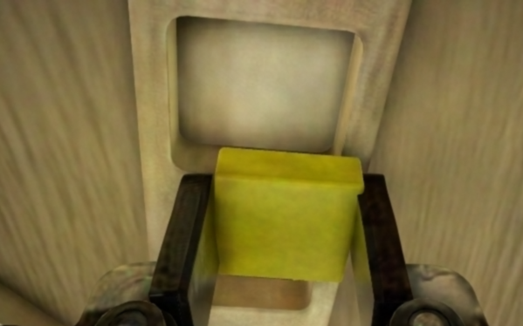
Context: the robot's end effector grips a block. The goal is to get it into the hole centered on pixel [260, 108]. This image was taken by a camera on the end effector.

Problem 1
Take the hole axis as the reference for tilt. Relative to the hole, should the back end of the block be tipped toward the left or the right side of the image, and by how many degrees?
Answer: Toward the right side, 2 degrees
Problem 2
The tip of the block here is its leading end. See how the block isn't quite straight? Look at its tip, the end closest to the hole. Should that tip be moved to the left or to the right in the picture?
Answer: Left
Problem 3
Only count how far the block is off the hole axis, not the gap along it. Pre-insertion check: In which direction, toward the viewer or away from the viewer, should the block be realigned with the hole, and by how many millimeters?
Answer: Toward the viewer, 24 mm
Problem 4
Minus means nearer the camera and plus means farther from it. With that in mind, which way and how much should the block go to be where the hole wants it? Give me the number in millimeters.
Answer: -24 mm
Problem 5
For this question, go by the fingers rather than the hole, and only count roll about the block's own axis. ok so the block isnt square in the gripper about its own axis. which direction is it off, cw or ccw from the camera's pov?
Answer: cw
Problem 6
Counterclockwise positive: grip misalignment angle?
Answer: -7°
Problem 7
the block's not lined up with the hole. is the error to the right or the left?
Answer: to the right
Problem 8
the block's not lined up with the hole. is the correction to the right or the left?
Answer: to the left
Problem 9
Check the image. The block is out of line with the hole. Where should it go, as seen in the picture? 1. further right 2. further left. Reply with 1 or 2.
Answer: 2
